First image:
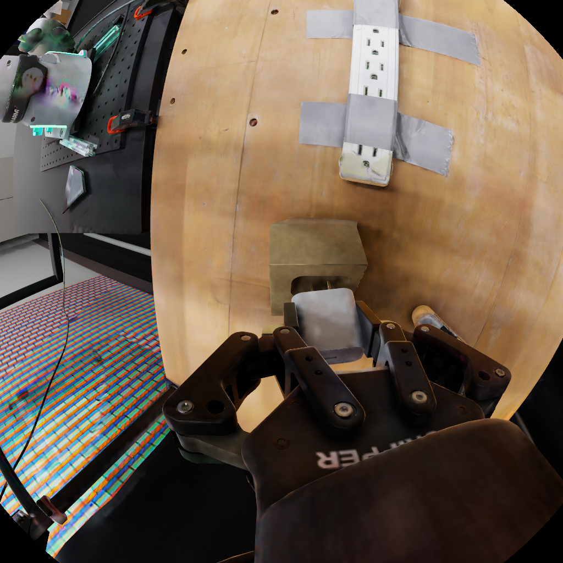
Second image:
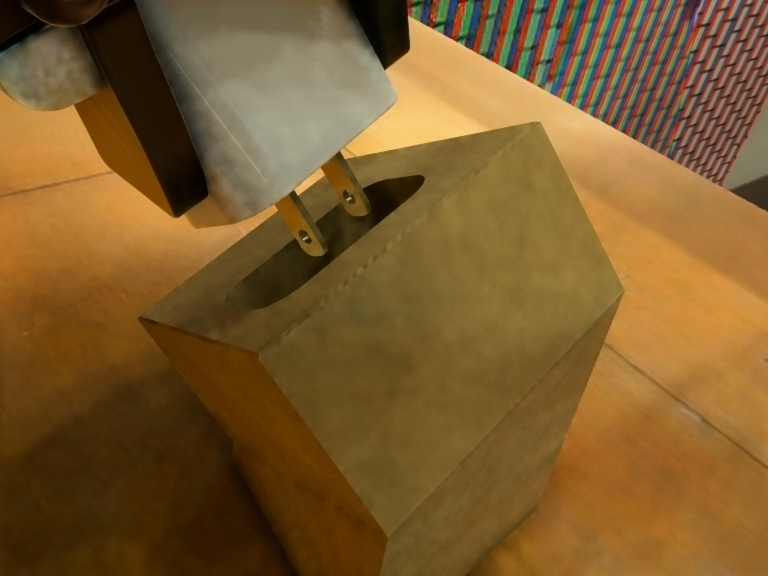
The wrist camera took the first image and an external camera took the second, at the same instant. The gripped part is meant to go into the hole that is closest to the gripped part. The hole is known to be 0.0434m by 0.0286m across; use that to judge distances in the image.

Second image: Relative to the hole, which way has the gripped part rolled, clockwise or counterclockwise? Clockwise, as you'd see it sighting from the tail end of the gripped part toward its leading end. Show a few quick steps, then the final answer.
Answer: Across its leading end, its midline runs from (317, 256) to (365, 212)
Matched to the hole, that would run from (314, 256) to (368, 211)
So it's rolled about 9° counterclockwise
=> Counterclockwise
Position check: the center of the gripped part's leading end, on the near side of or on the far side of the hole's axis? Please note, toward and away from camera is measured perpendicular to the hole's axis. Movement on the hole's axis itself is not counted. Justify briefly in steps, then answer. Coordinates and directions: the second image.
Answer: The second image: leading end at (341, 233), hole at (323, 239)
The first image: leading end at (319, 282), hole at (319, 287)
Let g be the gap along the axis, d the offset away from the second image's camera, and s the offset to the right in the second image
s ≈ 3.4 mm
In the second image it looks -1.0 mm out along the axis: 0.97 g + 0.25 d = -1.0
In the first image it looks 0.2 mm across the axis (right is positive): -0.57 d - 0.82 s = 0.2
Solving: g = 0.3 mm, d = -5.2 mm
=> Near side
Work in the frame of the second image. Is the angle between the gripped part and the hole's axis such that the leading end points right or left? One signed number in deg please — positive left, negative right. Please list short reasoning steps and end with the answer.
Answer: Leading end at (341, 233)
30 mm back along its center line: (255, 91)
If it were straight, that would be at (252, 92)
The difference has a component of 2.9 px right
At about 5.79 px/mm, that's 2.9 / 5.79 = 0.5 mm
Its tail end leans asin(0.5 / 30) = 1° that way, so its leading end points left
=> +1
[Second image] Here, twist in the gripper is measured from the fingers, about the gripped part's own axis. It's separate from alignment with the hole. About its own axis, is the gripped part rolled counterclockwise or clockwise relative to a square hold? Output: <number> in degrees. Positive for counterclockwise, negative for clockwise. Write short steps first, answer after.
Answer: Across its leading end, its midline runs from (317, 256) to (365, 212)
Square in the fingers, that would run from (314, 256) to (368, 211)
So it's rolled about 9° counterclockwise
=> +9
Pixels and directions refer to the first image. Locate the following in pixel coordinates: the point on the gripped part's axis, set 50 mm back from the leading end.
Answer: (328, 346)
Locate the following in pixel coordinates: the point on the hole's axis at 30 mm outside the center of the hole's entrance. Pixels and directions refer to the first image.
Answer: (324, 323)
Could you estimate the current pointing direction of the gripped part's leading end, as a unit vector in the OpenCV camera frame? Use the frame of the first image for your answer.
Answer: [-0.02, -0.78, 0.62]
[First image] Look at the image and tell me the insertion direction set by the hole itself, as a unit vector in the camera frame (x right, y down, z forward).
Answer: [-0.02, -0.82, 0.57]
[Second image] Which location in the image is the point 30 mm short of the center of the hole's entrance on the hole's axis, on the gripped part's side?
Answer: (235, 103)
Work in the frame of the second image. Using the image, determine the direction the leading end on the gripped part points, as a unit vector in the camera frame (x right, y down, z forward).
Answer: [0.47, 0.79, 0.40]
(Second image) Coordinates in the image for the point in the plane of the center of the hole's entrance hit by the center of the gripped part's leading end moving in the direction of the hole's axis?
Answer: (342, 235)
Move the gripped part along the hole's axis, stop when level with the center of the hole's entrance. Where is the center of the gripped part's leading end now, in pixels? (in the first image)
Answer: (319, 282)
